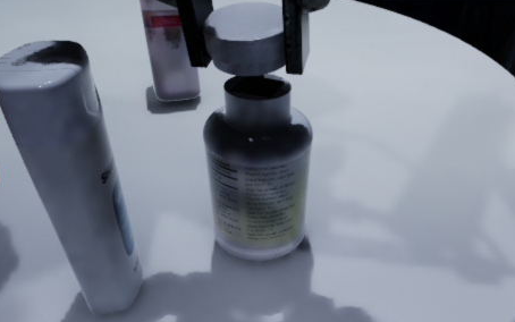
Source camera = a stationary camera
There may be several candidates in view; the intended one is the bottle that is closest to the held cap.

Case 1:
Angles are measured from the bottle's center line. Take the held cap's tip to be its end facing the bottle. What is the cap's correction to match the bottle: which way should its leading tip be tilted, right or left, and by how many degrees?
Left, 5 degrees

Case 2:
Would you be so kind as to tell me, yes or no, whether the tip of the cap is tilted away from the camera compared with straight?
Yes

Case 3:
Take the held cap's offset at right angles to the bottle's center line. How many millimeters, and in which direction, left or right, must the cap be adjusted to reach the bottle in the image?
2.3 mm, right

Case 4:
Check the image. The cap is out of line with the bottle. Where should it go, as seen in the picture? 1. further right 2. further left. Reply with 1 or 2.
1
